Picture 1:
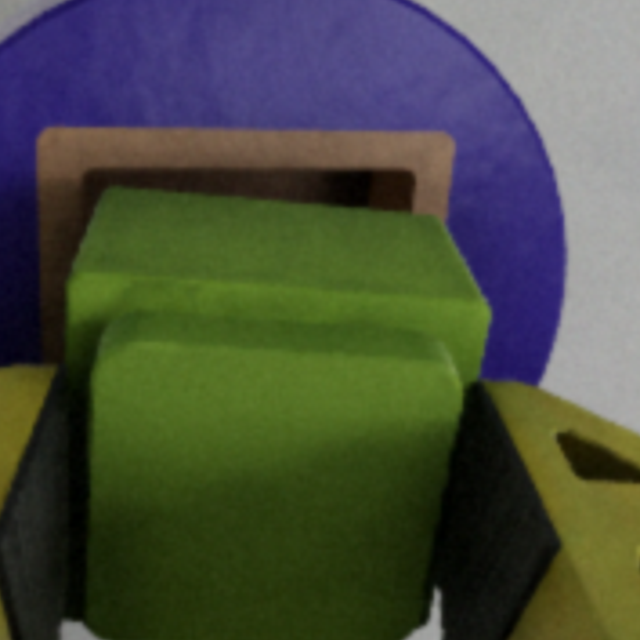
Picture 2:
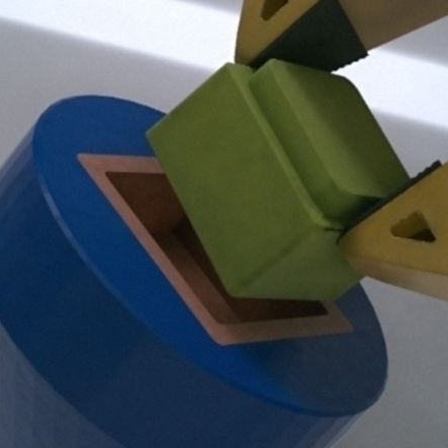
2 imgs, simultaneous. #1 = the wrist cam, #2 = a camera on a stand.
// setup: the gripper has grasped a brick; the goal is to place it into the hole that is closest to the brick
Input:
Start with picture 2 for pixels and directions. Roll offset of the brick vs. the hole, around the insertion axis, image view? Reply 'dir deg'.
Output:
cw 2.6

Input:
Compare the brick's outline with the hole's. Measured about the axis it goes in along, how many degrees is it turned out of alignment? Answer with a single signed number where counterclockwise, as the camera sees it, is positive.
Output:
-2.6 degrees

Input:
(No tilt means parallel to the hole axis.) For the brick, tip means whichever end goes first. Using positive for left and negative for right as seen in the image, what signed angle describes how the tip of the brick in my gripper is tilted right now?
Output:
9.2°

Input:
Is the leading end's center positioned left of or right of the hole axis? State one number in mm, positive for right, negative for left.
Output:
0.0

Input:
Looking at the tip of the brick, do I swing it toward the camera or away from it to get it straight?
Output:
Toward

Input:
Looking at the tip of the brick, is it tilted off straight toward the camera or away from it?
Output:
Away
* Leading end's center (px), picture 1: x=260, y=352
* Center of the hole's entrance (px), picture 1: x=249, y=323
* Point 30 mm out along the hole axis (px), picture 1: x=318, y=494
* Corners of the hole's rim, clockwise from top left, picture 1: x=81, y=167, x=417, y=168, x=386, y=451, x=84, y=476
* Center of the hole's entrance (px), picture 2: x=219, y=244
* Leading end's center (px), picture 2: x=241, y=218
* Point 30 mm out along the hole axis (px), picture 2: x=329, y=115
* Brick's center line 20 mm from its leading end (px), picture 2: x=328, y=147
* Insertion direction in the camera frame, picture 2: [-0.59, 0.71, 0.38]
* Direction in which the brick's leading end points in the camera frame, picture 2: [-0.70, 0.59, 0.41]
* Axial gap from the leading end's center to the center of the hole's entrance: 6.1 mm
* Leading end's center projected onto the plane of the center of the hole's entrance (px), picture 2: x=219, y=244
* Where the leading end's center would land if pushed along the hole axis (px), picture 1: x=249, y=325

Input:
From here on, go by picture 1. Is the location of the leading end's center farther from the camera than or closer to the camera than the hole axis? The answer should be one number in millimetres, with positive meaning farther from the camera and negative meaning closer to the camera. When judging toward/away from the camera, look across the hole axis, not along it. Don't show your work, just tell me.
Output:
0.2

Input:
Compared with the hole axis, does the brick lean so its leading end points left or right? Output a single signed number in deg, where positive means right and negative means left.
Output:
9.3
